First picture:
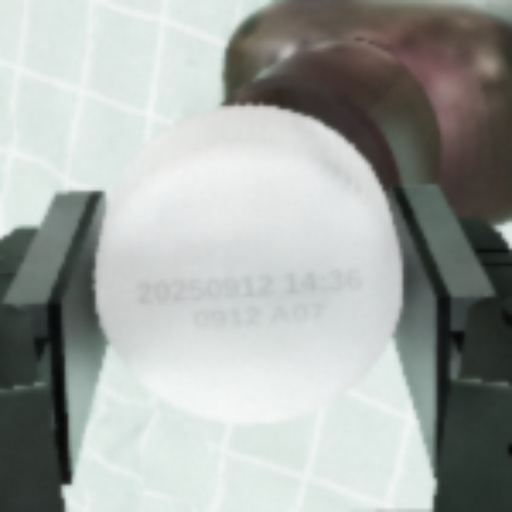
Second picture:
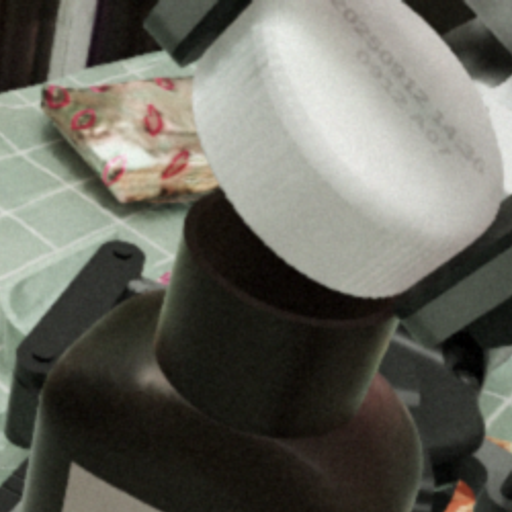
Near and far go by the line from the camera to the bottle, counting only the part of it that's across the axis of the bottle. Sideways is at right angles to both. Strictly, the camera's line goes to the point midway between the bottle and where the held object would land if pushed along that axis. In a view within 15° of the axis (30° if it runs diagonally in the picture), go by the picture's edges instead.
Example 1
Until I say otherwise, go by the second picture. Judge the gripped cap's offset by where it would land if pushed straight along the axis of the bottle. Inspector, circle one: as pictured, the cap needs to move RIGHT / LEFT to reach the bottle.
Right
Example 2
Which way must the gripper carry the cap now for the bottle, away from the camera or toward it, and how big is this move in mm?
Away from the camera, 2.4 mm.
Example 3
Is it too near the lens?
Yes
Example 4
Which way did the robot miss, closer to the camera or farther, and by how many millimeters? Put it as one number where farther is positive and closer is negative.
-2.4 mm
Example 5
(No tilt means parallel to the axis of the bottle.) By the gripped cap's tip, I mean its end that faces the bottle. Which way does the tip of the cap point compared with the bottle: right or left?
Left
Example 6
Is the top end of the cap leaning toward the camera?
Yes
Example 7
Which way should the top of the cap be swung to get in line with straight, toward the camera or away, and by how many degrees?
Away from the camera, 11°
